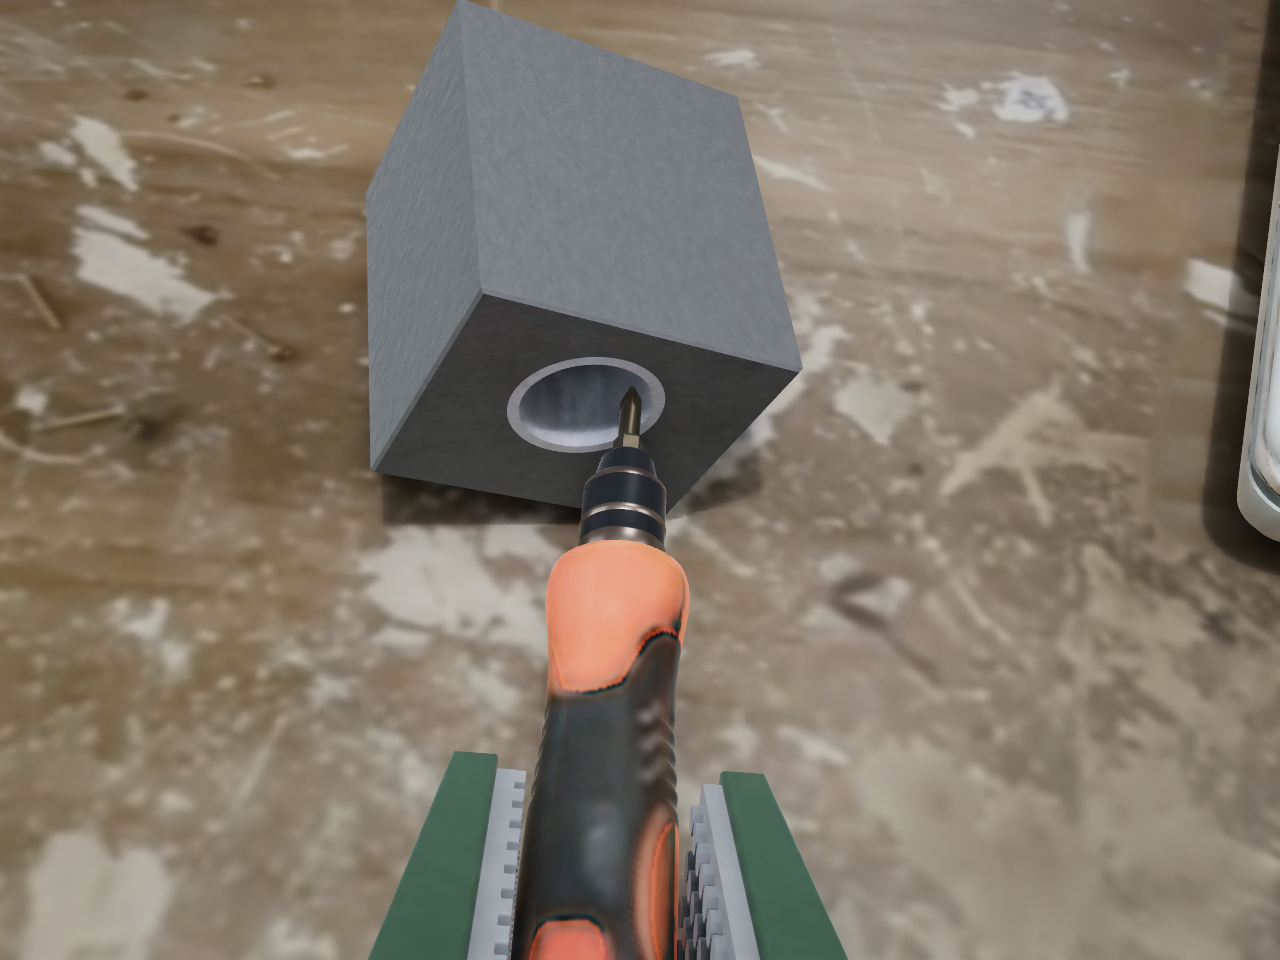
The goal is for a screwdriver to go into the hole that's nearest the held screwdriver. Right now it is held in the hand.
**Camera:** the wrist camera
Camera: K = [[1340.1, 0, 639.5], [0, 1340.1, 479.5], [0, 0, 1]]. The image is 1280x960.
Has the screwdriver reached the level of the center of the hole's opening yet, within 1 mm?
Yes
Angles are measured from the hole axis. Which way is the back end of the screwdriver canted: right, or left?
It's canted left.
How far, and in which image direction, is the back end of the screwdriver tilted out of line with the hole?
10° to the left
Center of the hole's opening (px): [586, 407]
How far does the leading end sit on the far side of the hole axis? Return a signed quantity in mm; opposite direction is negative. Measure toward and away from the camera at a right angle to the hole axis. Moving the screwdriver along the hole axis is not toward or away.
-3.5
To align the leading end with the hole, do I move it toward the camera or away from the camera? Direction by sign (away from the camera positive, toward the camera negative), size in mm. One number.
3.5
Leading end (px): [632, 388]
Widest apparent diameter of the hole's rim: 136 px
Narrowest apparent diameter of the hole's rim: 80 px
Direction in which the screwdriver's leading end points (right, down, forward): [0.05, -0.80, 0.60]
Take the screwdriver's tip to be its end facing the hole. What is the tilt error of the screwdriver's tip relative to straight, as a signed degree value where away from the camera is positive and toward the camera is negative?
+4°
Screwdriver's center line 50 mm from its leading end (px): [610, 708]
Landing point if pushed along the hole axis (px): [631, 385]
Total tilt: 10°
